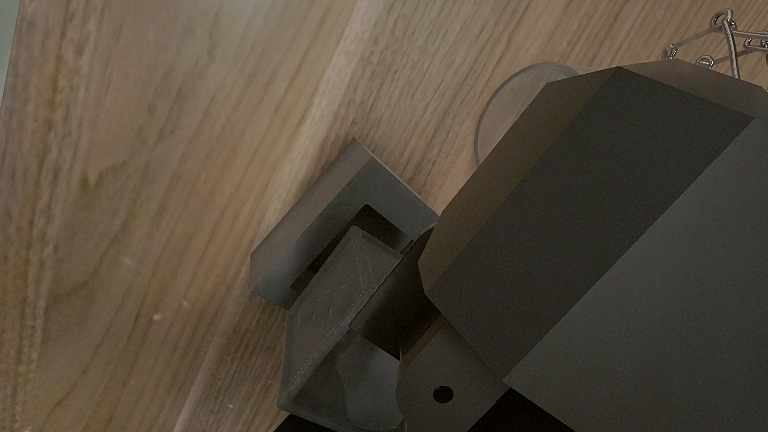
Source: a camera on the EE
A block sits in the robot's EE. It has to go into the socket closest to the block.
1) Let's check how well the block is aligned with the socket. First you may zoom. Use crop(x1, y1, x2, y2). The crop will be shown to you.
crop(210, 100, 520, 410)
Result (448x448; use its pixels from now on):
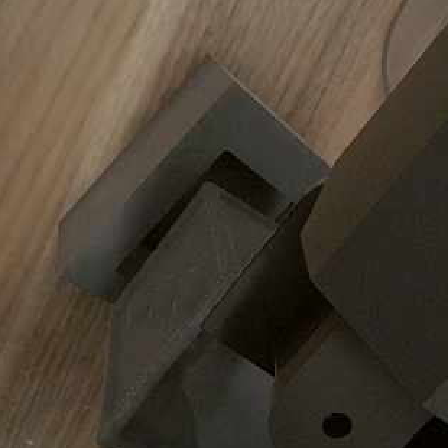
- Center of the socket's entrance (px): (228, 250)
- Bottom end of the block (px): (225, 283)
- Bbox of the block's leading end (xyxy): [108, 178, 336, 373]
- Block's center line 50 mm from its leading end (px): (252, 394)
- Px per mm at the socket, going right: 2.8
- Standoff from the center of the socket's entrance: 13.4 mm
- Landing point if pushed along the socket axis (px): (215, 260)
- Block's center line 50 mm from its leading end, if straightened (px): (277, 404)
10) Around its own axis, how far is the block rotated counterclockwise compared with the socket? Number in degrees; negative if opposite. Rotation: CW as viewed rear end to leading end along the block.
6
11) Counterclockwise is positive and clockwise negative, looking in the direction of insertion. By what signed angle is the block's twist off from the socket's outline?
+6°
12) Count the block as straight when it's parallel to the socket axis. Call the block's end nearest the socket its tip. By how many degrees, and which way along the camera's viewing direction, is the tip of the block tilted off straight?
8° away from the camera
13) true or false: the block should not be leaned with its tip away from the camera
true
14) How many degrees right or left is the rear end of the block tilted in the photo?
5° left.
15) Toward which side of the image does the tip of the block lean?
Right
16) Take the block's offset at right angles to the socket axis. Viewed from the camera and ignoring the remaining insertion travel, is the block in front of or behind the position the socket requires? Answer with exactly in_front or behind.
behind
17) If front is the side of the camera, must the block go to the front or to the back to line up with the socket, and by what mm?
To the front, 1.9 mm.
